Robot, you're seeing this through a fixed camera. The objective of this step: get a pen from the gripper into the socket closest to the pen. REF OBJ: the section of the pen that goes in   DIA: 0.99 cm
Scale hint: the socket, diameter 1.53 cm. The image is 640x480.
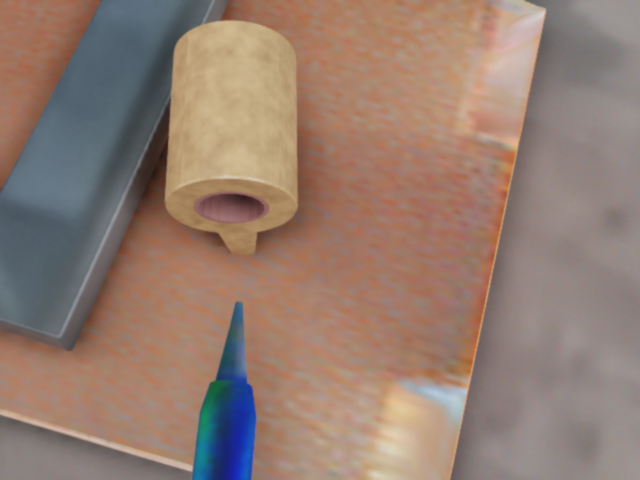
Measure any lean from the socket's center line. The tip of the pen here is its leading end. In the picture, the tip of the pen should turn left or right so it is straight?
left

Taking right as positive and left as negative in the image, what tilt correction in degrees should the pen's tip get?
-4°

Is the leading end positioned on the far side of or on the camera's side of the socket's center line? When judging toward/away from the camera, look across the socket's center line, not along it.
camera's side

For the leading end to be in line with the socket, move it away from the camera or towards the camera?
away

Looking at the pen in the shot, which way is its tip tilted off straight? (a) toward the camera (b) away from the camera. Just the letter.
b

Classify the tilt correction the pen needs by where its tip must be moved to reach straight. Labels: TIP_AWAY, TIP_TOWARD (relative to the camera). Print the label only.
TIP_TOWARD
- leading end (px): (239, 302)
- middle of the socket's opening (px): (231, 208)
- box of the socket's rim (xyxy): [198, 193, 264, 221]
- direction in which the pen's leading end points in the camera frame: [0.04, -0.88, 0.47]
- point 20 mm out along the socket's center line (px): (229, 288)

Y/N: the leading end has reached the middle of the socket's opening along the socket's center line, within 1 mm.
no
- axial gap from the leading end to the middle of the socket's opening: 26.2 mm
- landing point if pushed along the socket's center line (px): (241, 192)
